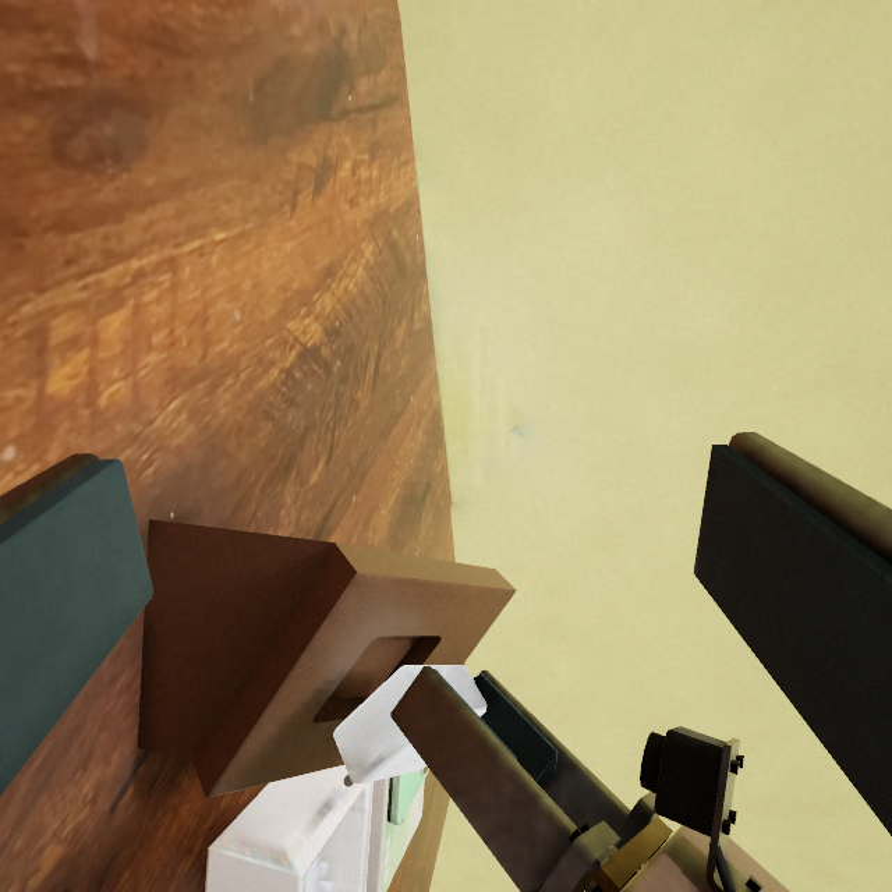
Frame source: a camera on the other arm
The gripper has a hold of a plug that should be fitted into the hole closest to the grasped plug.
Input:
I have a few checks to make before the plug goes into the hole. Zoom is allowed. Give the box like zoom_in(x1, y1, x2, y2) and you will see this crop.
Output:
zoom_in(220, 540, 470, 790)
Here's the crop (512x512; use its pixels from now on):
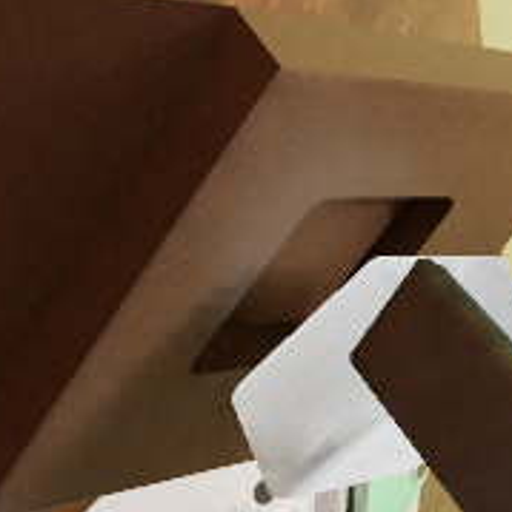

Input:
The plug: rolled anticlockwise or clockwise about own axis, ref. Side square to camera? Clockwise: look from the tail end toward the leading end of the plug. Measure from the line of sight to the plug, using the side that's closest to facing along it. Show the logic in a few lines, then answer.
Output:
Across its leading end, its midline runs from (304, 384) to (439, 250)
Square to the camera, that would run from (275, 377) to (462, 262)
So it's rolled about 34° anticlockwise
So: anticlockwise

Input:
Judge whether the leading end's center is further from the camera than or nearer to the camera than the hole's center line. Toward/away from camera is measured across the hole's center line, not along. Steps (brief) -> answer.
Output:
Leading end at (371, 318), hole at (329, 281)
Gap along the axis ≈ 14.3 mm
Pushed straight in, it lands at (333, 265)
Its miss has a component of 10.2 px nearer to the camera
Scale that way ≈ 2.21 px/mm
Offset = 10.2 / 2.21 = 4.6 mm
So: nearer

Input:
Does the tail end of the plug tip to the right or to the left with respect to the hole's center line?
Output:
left

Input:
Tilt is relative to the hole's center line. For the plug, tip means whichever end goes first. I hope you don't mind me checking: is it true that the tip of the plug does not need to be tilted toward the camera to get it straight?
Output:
Yes
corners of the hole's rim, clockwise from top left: (307, 197), (458, 197), (348, 351), (184, 377)
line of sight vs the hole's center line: 64 degrees
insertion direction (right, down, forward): [-0.59, -0.51, 0.62]
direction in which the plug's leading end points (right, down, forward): [-0.50, -0.62, 0.60]
